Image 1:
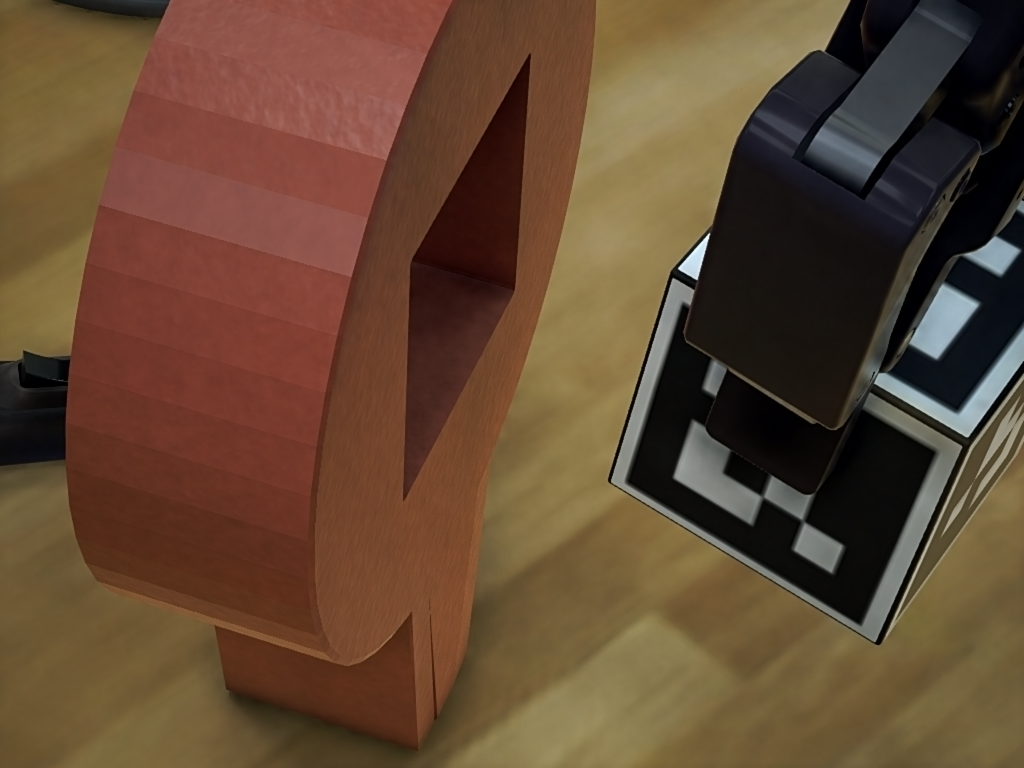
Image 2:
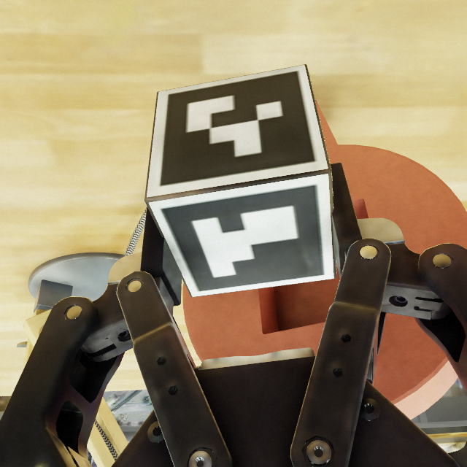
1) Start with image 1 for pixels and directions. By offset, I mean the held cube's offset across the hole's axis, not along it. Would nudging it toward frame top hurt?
Yes
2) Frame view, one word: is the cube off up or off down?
up
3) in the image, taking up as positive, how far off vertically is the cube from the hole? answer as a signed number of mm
+10 mm
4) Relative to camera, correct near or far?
Near
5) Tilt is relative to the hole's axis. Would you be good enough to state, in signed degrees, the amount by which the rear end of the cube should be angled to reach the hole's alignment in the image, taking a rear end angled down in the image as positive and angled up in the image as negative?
-14°
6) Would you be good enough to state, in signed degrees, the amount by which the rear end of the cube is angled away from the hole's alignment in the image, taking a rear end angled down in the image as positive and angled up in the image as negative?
+14°
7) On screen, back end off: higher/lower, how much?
Lower, 14°
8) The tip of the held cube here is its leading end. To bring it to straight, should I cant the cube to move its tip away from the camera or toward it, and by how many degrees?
Tip toward the camera, 4°
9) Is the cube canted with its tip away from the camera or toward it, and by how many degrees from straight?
Tip away from the camera, 4°
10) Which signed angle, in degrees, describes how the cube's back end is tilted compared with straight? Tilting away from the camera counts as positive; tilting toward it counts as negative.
-4°
